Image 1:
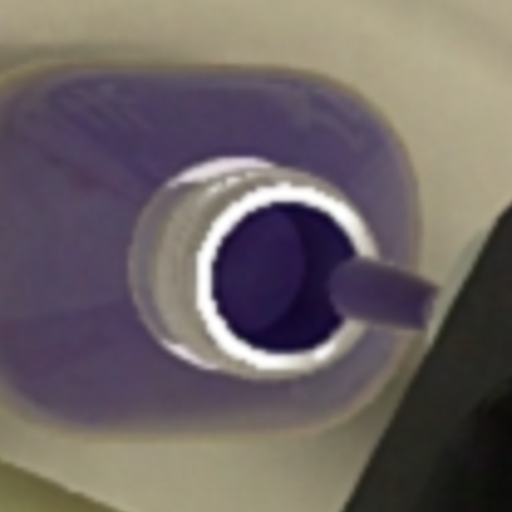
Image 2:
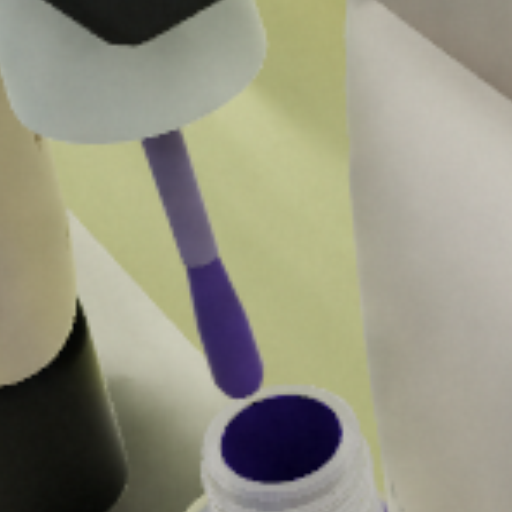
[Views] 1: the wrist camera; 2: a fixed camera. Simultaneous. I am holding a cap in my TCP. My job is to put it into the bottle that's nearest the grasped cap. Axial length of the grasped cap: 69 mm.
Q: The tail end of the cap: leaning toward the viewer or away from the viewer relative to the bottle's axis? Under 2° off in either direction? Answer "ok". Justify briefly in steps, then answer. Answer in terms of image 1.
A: If it were straight, the cap would be seen about 17° from end-on
It's seen about 26° from end-on
Its tail end leans 26 - 17 = 9° away from the viewer, so its leading end points toward the viewer
Final answer: away
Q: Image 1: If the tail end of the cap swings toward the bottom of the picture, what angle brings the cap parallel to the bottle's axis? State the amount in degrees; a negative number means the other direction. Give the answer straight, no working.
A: 0
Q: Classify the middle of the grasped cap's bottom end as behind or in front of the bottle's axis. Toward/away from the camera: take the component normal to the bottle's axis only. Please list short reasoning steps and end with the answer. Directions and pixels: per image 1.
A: Image 1: leading end at (350, 286), bottle at (286, 277)
Image 2: leading end at (243, 387), bottle at (280, 437)
Let g be the gap along the axis, d the offset away from image 1's camera, and s the offset downward in image 1
s ≈ -0.5 mm
In image 1 it looks 3.8 mm out along the axis: 0.27 g + 0.96 d = 3.8
In image 2 it looks 4.3 mm out along the axis: 0.69 g + 0.61 d + 0.4 s = 4.3
Solving: g = 4.0 mm, d = 2.8 mm
Final answer: behind
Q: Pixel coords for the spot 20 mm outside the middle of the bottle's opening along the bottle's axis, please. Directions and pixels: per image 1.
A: (382, 303)
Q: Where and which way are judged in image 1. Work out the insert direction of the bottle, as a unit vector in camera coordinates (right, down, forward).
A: [-0.36, -0.02, 0.93]
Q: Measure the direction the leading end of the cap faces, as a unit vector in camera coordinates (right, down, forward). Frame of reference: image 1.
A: [-0.50, -0.07, 0.87]
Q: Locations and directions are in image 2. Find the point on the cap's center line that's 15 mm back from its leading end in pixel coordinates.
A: (191, 226)
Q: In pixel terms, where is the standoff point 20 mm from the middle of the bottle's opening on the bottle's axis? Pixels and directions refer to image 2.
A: (240, 243)
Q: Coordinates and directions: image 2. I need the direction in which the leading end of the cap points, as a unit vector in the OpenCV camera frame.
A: [0.14, 0.78, 0.61]
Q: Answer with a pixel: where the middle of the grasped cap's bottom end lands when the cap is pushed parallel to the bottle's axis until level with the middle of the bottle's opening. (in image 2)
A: (251, 423)
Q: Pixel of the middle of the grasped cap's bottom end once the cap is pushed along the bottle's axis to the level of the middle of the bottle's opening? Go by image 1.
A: (332, 281)
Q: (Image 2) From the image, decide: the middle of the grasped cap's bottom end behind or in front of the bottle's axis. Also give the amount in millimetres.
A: 2.1 mm behind
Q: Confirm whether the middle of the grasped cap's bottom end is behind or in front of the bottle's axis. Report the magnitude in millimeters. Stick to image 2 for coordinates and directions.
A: 2.1 mm behind
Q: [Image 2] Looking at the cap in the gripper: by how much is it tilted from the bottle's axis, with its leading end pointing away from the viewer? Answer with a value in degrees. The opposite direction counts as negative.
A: -8
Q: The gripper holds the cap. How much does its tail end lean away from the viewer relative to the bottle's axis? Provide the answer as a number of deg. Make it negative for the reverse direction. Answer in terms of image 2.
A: 8
